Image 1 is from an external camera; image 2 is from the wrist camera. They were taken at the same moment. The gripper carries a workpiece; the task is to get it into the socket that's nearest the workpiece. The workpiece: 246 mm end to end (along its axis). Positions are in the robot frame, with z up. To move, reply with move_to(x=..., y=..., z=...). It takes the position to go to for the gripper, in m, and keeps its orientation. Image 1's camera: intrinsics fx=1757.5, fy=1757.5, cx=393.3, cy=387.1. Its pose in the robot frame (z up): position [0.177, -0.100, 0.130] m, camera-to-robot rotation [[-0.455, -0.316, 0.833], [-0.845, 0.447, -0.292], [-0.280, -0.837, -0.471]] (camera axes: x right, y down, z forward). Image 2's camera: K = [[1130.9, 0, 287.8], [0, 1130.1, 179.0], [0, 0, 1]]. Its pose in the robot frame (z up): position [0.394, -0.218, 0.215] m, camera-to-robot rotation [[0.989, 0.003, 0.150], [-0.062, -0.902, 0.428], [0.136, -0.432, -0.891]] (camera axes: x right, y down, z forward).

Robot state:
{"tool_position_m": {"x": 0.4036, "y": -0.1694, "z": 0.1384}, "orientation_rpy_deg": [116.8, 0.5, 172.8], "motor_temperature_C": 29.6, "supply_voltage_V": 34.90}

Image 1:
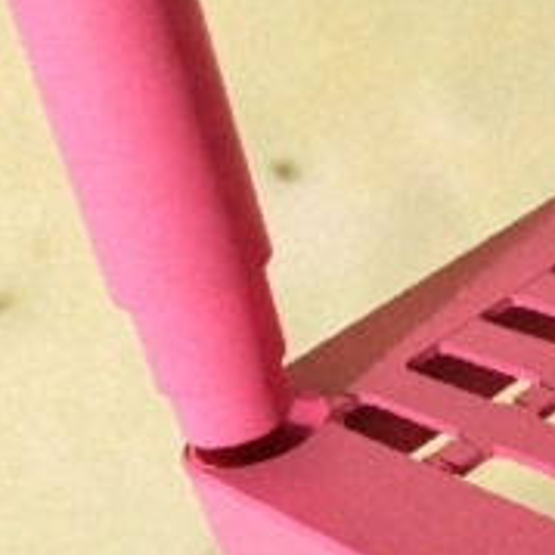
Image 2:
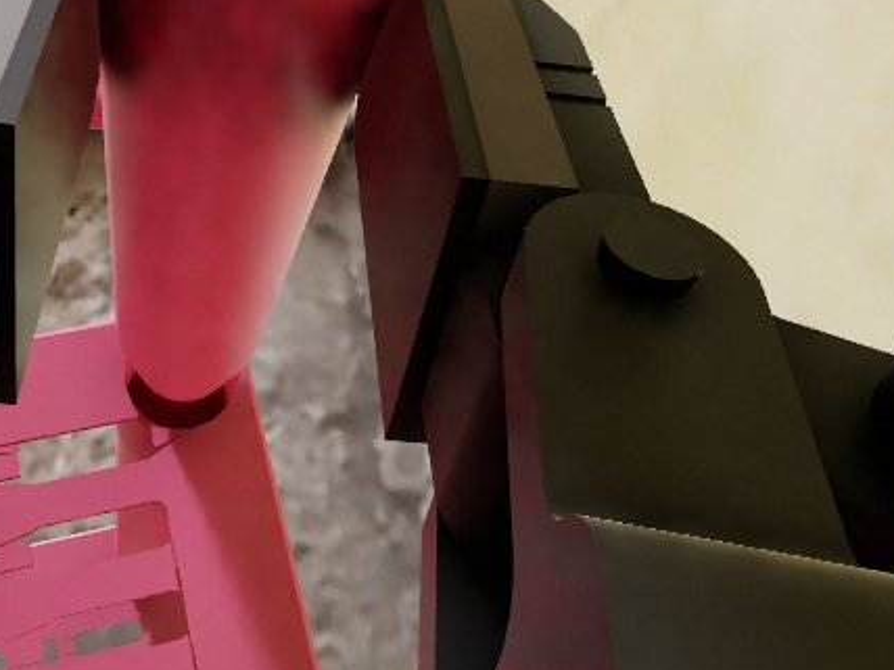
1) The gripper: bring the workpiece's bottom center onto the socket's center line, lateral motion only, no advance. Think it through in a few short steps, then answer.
Now at {"x": 0.4036, "y": -0.1694, "z": 0.1384}
Move by {"x": -0.0005, "y": -0.0027, "z": 0.0000}
x: 0.4036 - 0.0005 = 0.4031
y: -0.1694 - 0.0027 = -0.1721
z: 0.1384 + 0.0000 = 0.1384
Answer: move_to(x=0.4031, y=-0.1721, z=0.1384)
